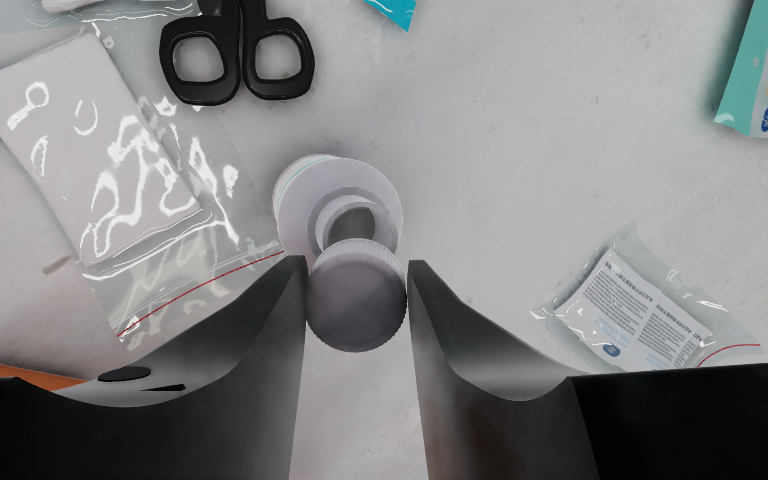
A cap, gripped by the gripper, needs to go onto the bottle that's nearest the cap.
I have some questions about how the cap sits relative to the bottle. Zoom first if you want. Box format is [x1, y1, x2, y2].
[210, 110, 510, 410]
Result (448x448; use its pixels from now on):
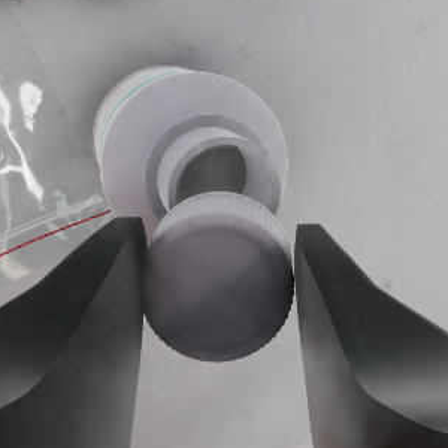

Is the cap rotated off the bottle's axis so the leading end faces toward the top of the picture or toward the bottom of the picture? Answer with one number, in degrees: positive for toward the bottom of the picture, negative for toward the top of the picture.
1

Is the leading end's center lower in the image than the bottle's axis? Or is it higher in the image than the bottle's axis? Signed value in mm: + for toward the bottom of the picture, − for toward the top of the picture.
12.9

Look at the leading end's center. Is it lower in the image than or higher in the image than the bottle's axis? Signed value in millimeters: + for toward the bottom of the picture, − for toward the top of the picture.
12.9

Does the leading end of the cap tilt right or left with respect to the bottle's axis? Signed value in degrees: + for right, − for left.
12

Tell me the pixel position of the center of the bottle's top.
[225, 193]

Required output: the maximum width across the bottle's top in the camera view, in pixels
116

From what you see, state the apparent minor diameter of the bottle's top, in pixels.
111

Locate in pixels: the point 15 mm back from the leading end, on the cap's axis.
[217, 282]

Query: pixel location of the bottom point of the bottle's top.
[225, 250]

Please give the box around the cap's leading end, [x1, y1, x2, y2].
[148, 191, 291, 330]

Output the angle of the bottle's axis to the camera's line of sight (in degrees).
15

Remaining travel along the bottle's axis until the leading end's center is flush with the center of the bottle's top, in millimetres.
Unclear from nearly end-on: about 0 to 14 mm. A look from the side would help.

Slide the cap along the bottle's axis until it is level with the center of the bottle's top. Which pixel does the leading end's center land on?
[217, 257]
